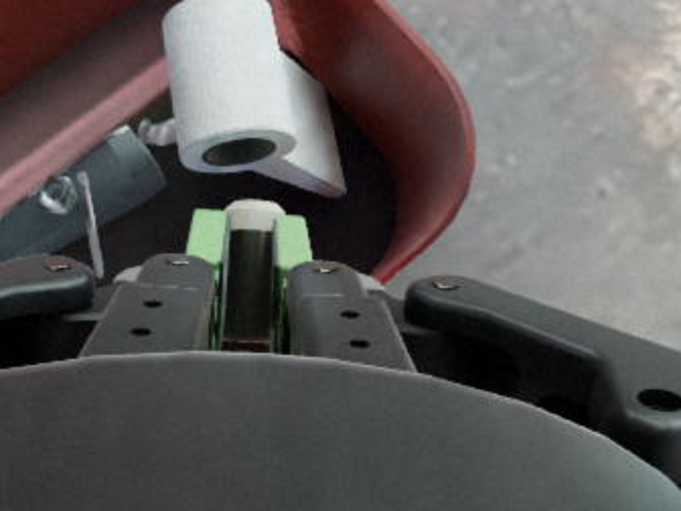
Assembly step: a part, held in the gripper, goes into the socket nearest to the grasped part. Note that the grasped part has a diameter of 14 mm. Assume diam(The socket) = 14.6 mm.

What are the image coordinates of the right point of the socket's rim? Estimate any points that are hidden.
[271, 147]
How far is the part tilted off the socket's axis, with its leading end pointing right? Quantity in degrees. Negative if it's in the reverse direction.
12.2
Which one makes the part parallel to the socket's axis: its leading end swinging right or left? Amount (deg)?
left, 12.2 deg
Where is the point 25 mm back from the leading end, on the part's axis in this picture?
[248, 319]
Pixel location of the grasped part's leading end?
[255, 204]
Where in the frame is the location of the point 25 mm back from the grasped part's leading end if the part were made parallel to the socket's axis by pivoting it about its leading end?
[273, 317]
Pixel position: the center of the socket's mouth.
[238, 152]
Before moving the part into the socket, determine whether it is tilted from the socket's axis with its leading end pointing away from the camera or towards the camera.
towards
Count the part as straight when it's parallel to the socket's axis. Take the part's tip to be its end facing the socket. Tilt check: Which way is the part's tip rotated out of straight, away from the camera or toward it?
The tip is rotated 5.1° toward the camera.
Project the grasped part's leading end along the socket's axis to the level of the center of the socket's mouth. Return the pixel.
[246, 148]
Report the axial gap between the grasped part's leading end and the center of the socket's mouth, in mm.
13.1 mm
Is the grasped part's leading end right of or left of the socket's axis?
right
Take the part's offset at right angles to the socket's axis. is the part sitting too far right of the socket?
yes
